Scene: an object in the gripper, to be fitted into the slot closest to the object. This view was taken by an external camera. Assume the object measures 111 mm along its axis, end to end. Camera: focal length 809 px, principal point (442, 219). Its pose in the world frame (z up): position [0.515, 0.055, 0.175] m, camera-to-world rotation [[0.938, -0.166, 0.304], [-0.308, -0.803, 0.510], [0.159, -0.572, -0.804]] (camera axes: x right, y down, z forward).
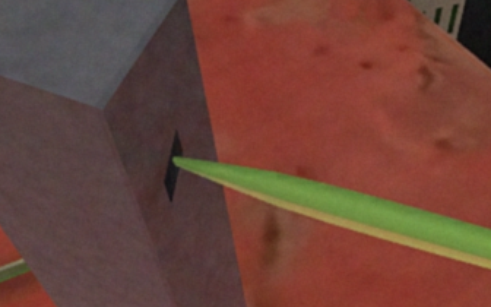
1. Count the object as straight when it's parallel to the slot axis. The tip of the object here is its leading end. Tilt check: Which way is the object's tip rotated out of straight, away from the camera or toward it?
The tip is rotated 4° away from the camera.
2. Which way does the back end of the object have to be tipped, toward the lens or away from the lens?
Away from the lens
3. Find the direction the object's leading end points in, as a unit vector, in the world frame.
[-0.83, 0.56, -0.08]
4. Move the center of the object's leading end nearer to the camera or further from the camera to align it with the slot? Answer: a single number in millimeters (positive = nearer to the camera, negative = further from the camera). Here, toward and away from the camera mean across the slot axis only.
-2
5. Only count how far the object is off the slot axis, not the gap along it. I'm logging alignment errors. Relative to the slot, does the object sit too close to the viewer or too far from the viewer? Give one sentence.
It sits too close to the viewer.
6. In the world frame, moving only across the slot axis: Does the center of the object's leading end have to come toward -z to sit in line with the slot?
yes
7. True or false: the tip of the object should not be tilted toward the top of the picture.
False
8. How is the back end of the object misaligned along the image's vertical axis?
Tilted up
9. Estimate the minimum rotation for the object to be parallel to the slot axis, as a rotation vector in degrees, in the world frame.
[2, 4, 0]
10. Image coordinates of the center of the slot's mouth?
(173, 167)
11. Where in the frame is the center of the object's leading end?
(172, 160)
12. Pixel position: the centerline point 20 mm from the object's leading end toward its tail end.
(339, 207)
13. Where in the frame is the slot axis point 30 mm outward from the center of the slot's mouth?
(419, 249)
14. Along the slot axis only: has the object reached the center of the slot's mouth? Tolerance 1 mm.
yes
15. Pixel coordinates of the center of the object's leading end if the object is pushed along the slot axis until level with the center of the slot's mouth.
(168, 158)
